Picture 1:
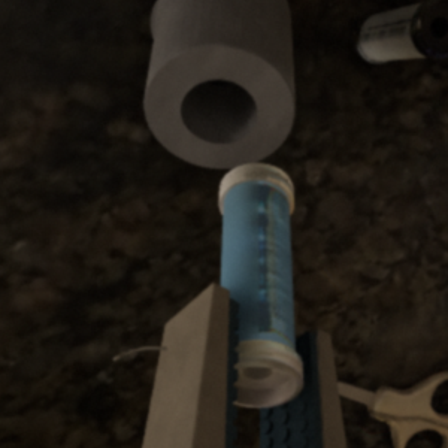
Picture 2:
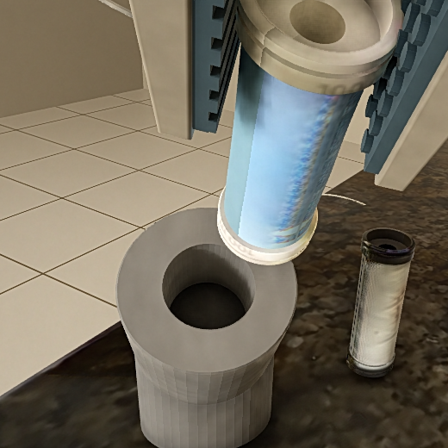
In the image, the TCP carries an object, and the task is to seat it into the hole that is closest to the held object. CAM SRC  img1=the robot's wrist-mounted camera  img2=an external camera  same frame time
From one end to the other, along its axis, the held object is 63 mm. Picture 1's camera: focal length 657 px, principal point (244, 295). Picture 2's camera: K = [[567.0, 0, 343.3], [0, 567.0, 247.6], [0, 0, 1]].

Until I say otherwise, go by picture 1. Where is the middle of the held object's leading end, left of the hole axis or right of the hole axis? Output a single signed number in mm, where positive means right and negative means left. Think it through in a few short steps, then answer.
Leading end at (256, 190), hole at (219, 113)
Gap along the axis ≈ 30.8 mm
Pushed straight in, it lands at (257, 117)
Its miss has a component of 37.5 px right
Scale that way ≈ 3.34 px/mm
Offset = 37.5 / 3.34 = 11.2 mm
Final answer: +11.2

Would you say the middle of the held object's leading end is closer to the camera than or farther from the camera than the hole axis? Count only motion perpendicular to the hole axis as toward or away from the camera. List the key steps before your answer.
Picture 1: leading end at (256, 190), hole at (219, 113)
Picture 2: leading end at (266, 222), hole at (210, 285)
Let g be the gap along the axis, d the offset away from picture 1's camera, and s the offset to the right in picture 1
s ≈ 11.3 mm
In picture 1 it looks 19.5 mm out along the axis: 0.62 g + 0.79 d - 0.04 s = 19.5
In picture 2 it looks 14.1 mm out along the axis: 0.34 g - 0.84 d + 0.42 s = 14.1
Solving: g = 30.6 mm, d = 1.2 mm
Final answer: farther
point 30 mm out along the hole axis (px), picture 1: (215, 183)
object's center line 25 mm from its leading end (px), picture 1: (257, 260)
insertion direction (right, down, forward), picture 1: [0.01, -0.80, 0.60]
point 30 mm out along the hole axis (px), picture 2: (213, 236)
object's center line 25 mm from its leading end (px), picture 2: (282, 158)
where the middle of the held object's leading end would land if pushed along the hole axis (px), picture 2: (252, 273)
